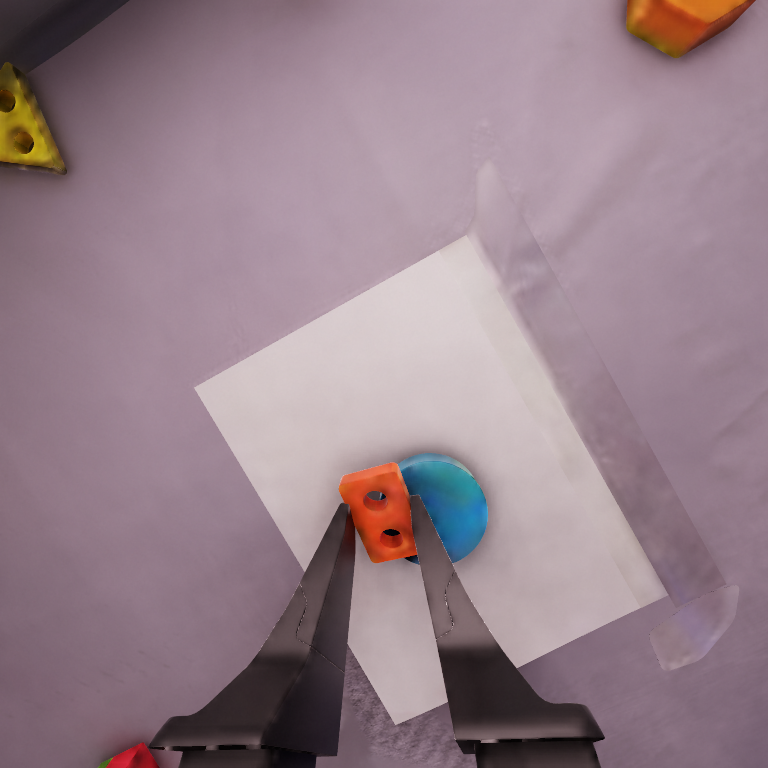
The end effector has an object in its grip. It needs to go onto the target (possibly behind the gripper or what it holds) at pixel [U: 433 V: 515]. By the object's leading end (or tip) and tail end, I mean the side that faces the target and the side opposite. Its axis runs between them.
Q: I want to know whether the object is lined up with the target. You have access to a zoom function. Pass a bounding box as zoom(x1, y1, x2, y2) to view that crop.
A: zoom(210, 320, 530, 640)
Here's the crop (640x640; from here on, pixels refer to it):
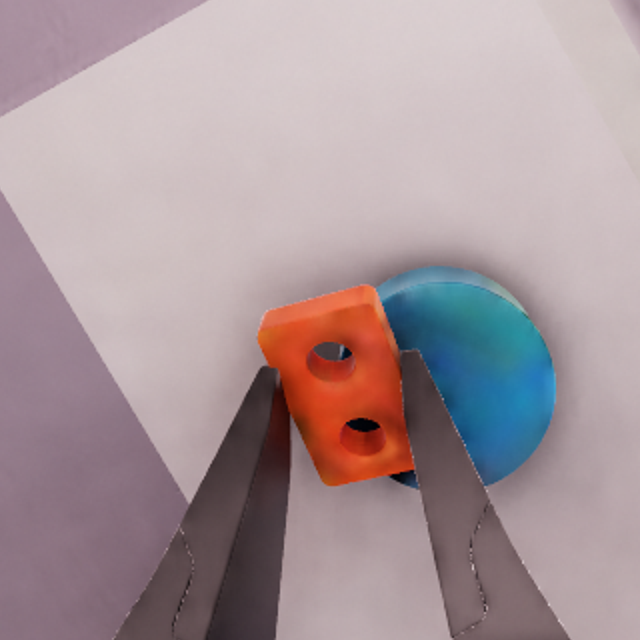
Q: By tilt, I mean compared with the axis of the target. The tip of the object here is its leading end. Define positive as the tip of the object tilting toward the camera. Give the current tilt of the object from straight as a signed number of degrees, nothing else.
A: 15
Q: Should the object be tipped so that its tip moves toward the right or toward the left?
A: Its tip should move toward the left.
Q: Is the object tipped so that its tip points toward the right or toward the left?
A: Its tip points toward the right.
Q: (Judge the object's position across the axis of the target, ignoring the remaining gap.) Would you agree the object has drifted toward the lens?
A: Yes
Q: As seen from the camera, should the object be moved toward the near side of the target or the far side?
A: far
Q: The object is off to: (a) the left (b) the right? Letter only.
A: a
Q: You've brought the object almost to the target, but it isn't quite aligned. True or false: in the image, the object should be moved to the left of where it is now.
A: False
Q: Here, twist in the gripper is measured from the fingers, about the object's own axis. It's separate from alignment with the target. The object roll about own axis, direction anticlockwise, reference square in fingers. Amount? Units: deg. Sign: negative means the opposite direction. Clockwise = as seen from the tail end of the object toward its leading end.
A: 9
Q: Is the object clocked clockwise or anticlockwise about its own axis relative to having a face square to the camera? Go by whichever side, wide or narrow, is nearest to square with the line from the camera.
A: Anticlockwise
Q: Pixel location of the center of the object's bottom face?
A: (349, 377)
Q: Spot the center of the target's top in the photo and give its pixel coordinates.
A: (446, 390)
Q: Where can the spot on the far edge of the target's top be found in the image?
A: (454, 496)
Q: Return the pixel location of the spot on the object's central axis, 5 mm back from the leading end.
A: (347, 394)
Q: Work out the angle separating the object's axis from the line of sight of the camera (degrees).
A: 40 degrees
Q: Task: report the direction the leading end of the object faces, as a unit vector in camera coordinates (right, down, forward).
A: [0.06, -0.32, 0.94]
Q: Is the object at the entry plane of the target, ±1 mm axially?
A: No
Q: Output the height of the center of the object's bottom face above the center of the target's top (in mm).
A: 10 mm
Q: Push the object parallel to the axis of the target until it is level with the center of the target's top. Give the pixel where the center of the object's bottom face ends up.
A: (350, 359)
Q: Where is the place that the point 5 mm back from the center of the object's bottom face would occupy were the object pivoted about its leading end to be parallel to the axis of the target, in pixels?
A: (348, 388)
